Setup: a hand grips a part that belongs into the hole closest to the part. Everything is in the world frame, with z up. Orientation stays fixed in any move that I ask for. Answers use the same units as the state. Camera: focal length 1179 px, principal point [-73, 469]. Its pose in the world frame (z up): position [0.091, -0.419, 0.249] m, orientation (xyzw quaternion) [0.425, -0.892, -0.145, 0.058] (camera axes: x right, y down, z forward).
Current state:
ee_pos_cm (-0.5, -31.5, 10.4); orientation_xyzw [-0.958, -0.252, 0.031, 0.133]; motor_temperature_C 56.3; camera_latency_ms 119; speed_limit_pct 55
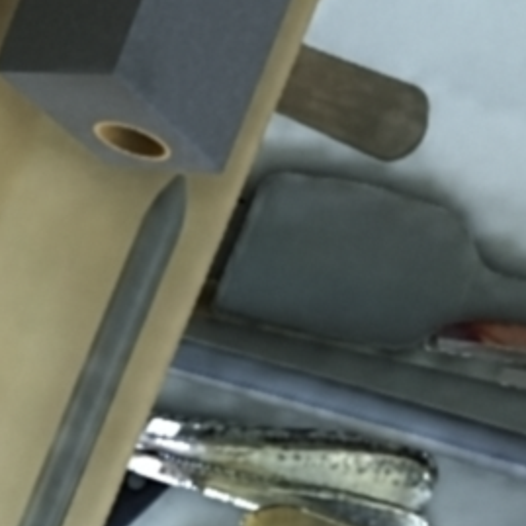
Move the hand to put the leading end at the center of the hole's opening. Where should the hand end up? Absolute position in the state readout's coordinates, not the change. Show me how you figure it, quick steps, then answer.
Now at (-0.5, -31.5, 10.4)
Move by (0.5, 0.1, -2.7)
x: -0.5 + 0.5 = 0.0
y: -31.5 + 0.1 = -31.4
z: 10.4 - 2.7 = 7.7
Final answer: (0.0, -31.4, 7.7)
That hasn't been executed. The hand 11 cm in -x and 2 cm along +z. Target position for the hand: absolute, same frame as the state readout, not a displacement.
(-11.5, -31.5, 12.4)
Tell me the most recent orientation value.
[-0.958, -0.252, 0.031, 0.133]
